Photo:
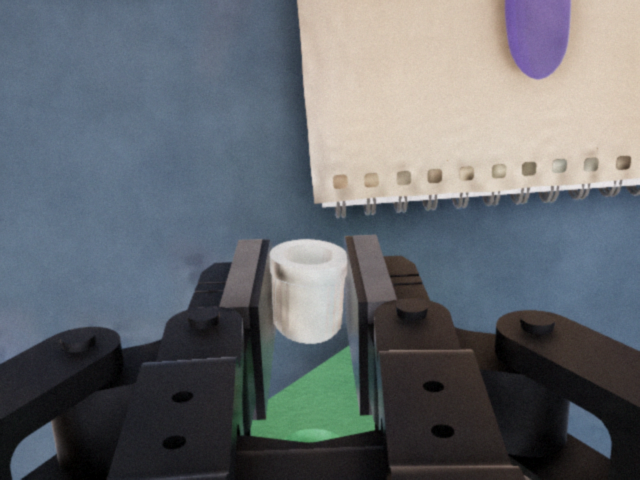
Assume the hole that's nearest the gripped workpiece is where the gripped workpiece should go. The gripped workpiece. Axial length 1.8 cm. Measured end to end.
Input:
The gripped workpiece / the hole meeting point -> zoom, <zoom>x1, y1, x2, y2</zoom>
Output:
<zoom>170, 160, 490, 480</zoom>
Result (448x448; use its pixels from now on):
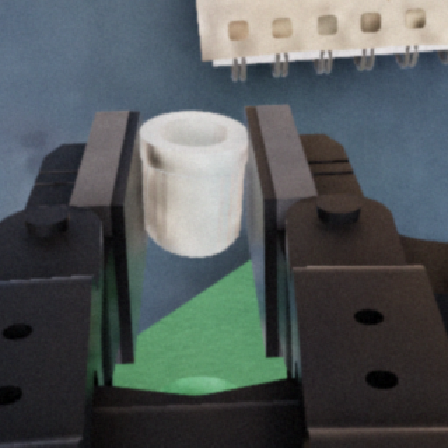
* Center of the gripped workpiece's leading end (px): (192, 238)
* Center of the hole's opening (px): (202, 405)
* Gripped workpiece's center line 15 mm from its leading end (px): (195, 148)
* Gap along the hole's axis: 34.8 mm
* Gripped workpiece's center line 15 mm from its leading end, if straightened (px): (194, 148)
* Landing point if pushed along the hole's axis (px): (189, 424)
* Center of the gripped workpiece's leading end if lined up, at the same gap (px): (205, 223)
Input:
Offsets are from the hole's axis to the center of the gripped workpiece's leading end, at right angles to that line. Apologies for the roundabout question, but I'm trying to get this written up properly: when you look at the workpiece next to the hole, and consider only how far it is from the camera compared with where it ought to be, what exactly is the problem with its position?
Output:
It's too close to the camera
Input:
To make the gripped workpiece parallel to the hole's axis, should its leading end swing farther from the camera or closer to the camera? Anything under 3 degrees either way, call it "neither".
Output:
neither
